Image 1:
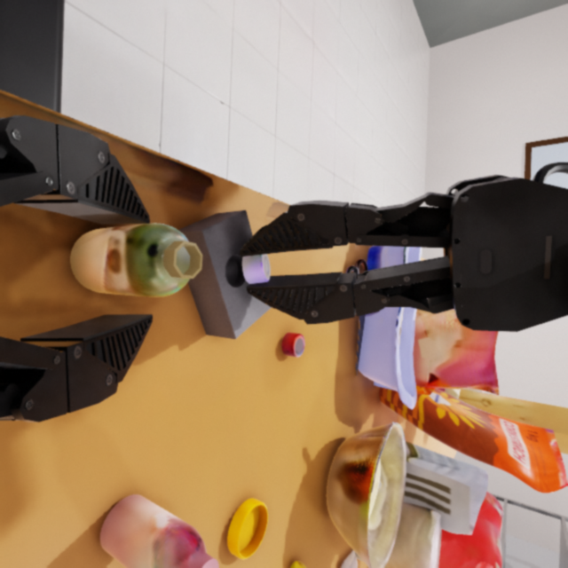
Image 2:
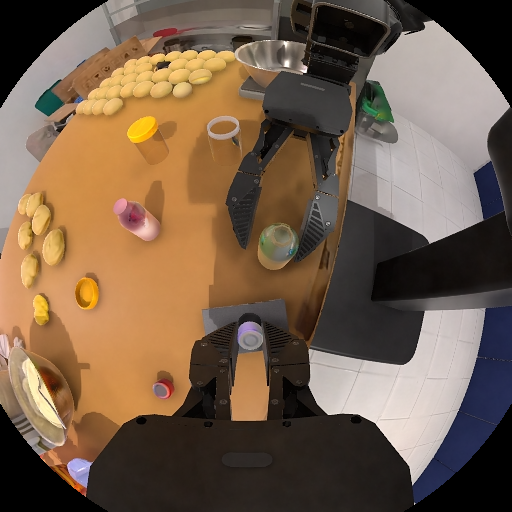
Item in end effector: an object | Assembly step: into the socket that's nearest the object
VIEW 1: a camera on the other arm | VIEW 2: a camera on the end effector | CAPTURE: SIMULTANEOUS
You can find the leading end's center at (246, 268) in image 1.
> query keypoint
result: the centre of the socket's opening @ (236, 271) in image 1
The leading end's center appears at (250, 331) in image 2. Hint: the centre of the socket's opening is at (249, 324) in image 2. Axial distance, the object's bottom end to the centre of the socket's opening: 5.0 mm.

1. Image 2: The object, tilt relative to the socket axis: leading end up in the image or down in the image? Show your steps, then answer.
Leading end at (250, 331)
10 mm back along its center line: (250, 337)
If it were straight, that would be at (250, 333)
The difference has a component of 4.1 px down in the image
At about 1.06 px/mm, that's 4.1 / 1.06 = 3.9 mm
Its tail end leans asin(3.9 / 10) = 23° that way, so its leading end points up in the image
Answer: Up

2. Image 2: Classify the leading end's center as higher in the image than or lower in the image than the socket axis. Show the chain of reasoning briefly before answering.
Leading end at (250, 331), socket at (249, 324)
Gap along the axis ≈ 5.0 mm
Pushed straight in, it lands at (250, 330)
Its miss has a component of 5.9 px down in the image
Scale that way ≈ 1.0 px/mm
Offset = 5.9 / 1.0 = 5.9 mm
Answer: Lower
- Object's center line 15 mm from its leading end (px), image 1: (266, 266)
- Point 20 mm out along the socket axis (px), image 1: (258, 271)
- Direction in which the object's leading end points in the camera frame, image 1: [-0.97, 0.11, 0.21]
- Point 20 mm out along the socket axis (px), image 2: (249, 327)
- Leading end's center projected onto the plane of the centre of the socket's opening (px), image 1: (241, 268)

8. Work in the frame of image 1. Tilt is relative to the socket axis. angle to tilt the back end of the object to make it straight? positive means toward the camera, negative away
+22°
